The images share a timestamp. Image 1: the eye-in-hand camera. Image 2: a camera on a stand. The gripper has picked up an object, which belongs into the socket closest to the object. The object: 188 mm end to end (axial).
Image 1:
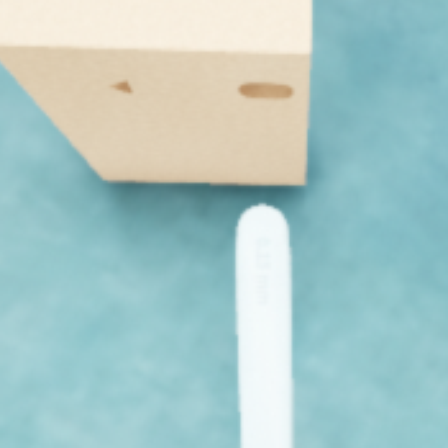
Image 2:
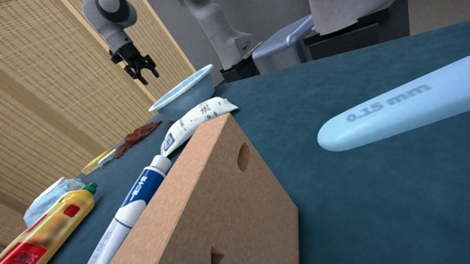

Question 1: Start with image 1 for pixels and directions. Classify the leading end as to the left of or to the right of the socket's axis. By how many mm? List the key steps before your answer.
Leading end at (262, 206), socket at (266, 91)
Gap along the axis ≈ 33.4 mm
Pushed straight in, it lands at (265, 91)
Its miss has a component of 1.2 px left
Scale that way ≈ 3.44 px/mm
Offset = 1.2 / 3.44 = 0.3 mm
Answer: left, 0.3 mm
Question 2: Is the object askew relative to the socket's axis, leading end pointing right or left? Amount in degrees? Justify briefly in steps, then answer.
Leading end at (262, 206)
50 mm back along its center line: (261, 375)
If it were straight, that would be at (259, 378)
The difference has a component of 1.9 px right
At about 3.56 px/mm, that's 1.9 / 3.56 = 0.5 mm
Its back end leans asin(0.5 / 50) = 1° that way, so its leading end points left
Answer: left, 1°
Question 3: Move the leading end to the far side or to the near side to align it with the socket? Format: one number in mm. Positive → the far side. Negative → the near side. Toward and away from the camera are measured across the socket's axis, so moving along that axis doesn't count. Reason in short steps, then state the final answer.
Image 1: leading end at (262, 206), socket at (266, 91)
Image 2: leading end at (318, 141), socket at (244, 156)
Let g be the gap along the axis, d the offset away from image 1's camera, and s the offset to the right in image 1
s ≈ -0.3 mm
In image 1 it looks 29.7 mm out along the axis: 0.88 g + 0.47 d = 29.7
In image 2 it looks 0.5 mm across the axis (down is positive): 0.77 d - 0.63 s = 0.5
Solving: g = 33.5 mm, d = 0.4 mm
Answer: -0.4
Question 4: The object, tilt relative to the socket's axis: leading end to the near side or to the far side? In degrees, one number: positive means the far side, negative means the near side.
10
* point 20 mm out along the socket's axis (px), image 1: (265, 159)
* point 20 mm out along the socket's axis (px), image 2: (283, 147)
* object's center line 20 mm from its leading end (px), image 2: (381, 117)
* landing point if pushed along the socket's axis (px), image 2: (244, 157)
